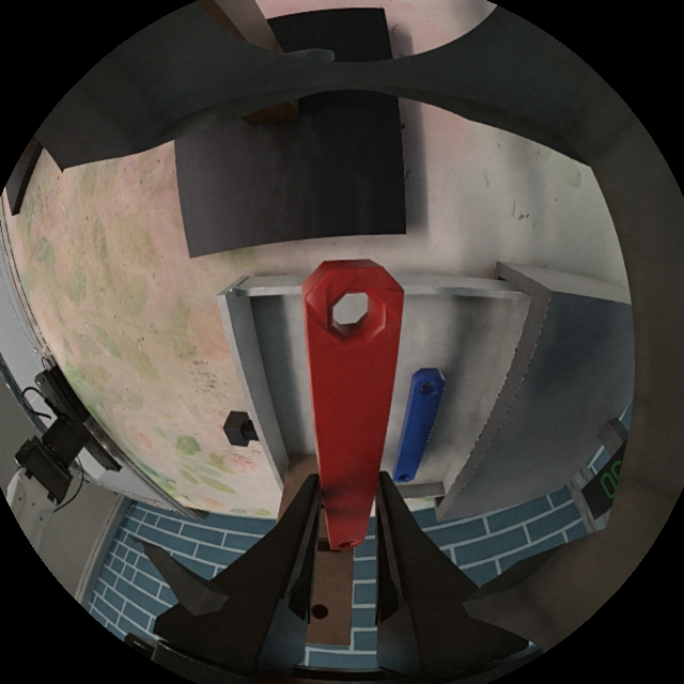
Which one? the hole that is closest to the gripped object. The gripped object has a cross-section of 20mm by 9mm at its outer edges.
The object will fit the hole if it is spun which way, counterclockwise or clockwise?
clockwise

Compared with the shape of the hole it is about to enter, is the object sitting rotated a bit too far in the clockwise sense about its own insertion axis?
No

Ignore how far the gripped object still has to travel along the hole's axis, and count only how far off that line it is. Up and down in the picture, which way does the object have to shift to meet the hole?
Up

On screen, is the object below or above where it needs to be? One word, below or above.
below

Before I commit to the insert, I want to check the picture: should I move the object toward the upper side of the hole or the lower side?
Move it toward the upper side in the picture.

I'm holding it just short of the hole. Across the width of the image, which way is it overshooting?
To the right.

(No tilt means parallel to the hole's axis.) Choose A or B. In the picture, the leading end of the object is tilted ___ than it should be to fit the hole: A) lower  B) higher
A

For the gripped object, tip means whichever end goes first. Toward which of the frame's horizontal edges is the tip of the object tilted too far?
Toward the bottom edge

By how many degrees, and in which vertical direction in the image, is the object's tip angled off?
2° down

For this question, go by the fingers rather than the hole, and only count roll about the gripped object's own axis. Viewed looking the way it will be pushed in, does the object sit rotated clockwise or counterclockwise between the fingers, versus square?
counterclockwise

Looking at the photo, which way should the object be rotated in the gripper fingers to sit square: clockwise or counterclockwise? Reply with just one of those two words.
clockwise

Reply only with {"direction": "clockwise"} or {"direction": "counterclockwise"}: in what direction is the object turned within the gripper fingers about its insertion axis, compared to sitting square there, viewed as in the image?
{"direction": "counterclockwise"}
